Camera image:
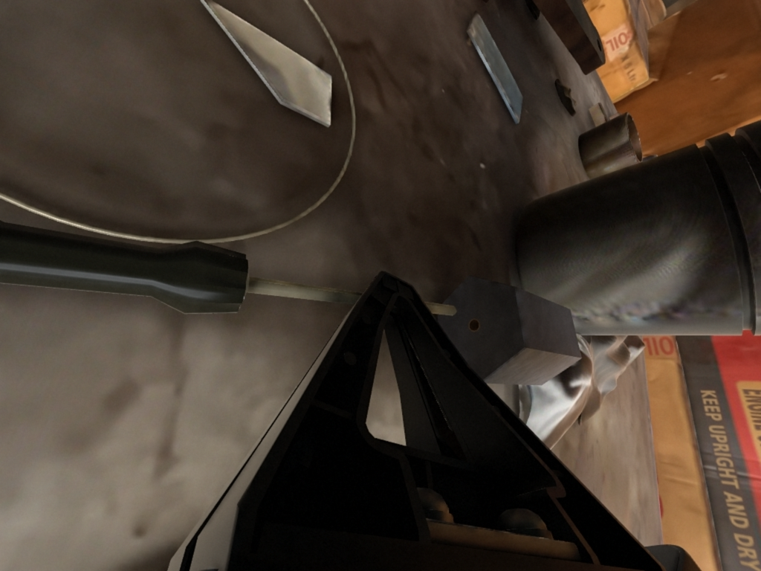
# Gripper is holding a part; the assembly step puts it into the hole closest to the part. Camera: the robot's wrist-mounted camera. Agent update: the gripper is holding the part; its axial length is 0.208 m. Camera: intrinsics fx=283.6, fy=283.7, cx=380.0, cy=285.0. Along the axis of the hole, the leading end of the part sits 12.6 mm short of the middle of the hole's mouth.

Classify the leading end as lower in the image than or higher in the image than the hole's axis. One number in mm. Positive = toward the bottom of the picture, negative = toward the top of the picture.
-4

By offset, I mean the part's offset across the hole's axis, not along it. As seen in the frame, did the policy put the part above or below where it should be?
Above

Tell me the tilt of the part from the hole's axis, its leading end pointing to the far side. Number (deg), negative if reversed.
+1.0

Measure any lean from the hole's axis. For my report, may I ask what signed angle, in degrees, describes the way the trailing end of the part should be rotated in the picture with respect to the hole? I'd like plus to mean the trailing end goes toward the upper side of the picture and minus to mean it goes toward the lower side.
+4.7°

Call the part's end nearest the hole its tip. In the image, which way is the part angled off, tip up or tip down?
Tip up
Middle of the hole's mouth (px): [474, 325]
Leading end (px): [456, 311]
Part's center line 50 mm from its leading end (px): [349, 297]
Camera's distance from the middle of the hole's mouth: 12.8 cm
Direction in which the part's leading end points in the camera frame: [0.80, 0.14, 0.58]
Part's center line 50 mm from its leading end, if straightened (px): [351, 283]
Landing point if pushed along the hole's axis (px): [475, 316]
